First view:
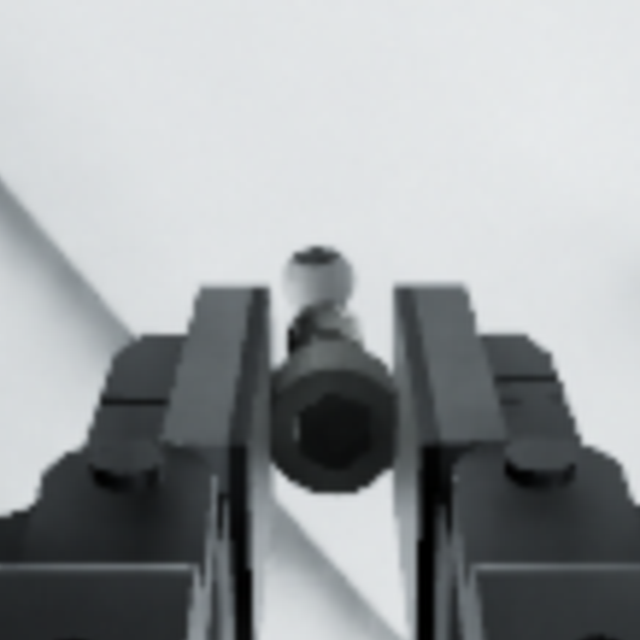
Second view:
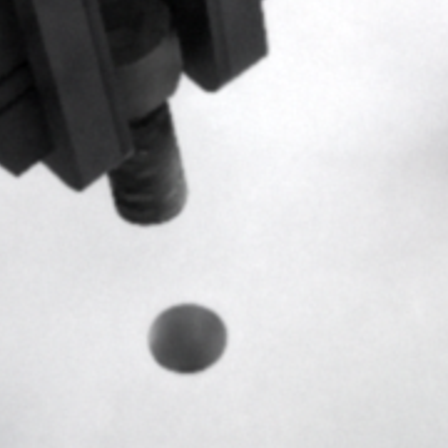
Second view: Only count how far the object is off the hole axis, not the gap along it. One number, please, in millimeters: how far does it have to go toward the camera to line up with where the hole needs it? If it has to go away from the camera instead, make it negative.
+3.9 mm
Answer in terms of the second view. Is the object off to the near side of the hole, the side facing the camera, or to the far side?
far
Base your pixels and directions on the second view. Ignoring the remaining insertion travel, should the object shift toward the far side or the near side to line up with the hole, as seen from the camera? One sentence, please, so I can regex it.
It should shift toward the near side.
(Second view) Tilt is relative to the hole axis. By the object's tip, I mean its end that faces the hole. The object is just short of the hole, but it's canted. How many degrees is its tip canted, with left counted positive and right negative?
-5°
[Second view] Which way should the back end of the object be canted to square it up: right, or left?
It should be canted right.
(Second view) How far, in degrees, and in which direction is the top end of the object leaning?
5° to the left
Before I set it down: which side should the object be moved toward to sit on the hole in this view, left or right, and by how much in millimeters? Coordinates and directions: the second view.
Right, 2.5 millimeters
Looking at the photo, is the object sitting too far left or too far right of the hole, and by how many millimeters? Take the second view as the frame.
Too far left, 2.5 mm
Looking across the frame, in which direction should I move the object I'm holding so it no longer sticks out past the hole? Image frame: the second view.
To the right.
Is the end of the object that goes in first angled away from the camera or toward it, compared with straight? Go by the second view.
toward
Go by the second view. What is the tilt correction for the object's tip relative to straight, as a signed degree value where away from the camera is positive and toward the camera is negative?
+8°
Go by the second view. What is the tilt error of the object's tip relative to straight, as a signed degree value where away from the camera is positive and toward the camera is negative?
-8°
